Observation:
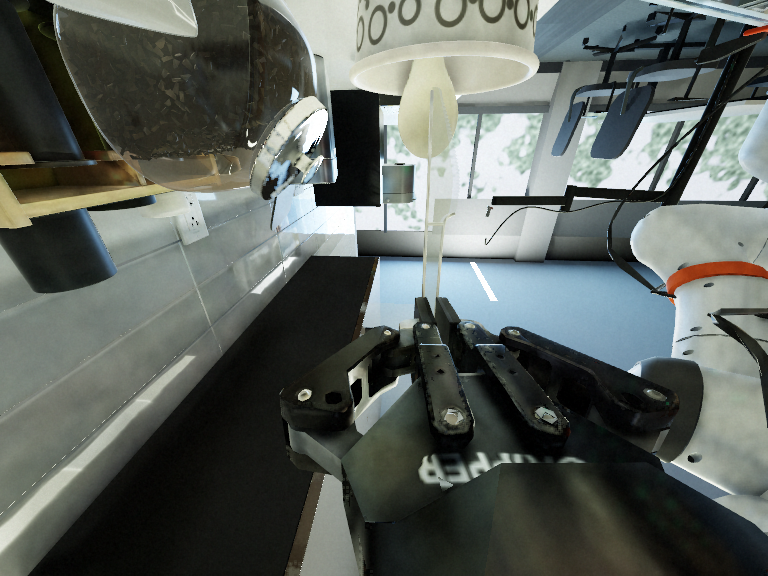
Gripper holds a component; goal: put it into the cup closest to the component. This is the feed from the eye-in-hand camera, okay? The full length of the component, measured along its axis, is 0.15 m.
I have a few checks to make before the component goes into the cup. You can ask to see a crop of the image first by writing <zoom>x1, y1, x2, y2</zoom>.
<zoom>340, 0, 630, 290</zoom>
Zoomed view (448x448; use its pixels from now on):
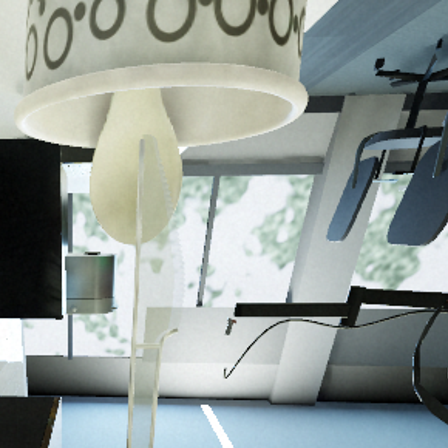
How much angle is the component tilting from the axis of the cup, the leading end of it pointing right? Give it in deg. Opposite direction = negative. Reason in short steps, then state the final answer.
Leading end at (150, 134)
50 mm back along its center line: (141, 293)
If it were straight, that would be at (138, 292)
The difference has a component of 2.2 px right
At about 2.67 px/mm, that's 2.2 / 2.67 = 0.8 mm
Its tail end leans asin(0.8 / 50) = 1° that way, so its leading end points left
So: -1
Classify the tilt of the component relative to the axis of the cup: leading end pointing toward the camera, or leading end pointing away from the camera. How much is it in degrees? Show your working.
If it were straight, the component would be seen about 81° from end-on
It's seen about 68° from end-on
Its tail end leans 81 - 68 = 13° toward the camera, so its leading end points away from the camera
So: away, 13 deg
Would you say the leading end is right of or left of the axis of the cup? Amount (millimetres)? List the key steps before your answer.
Leading end at (150, 134), cup at (151, 125)
Gap along the axis ≈ 1.5 mm
Pushed straight in, it lands at (150, 128)
Its miss has a component of 0.4 px left
Scale that way ≈ 3.1 px/mm
Offset = 0.4 / 3.1 = 0.1 mm
So: left, 0.1 mm
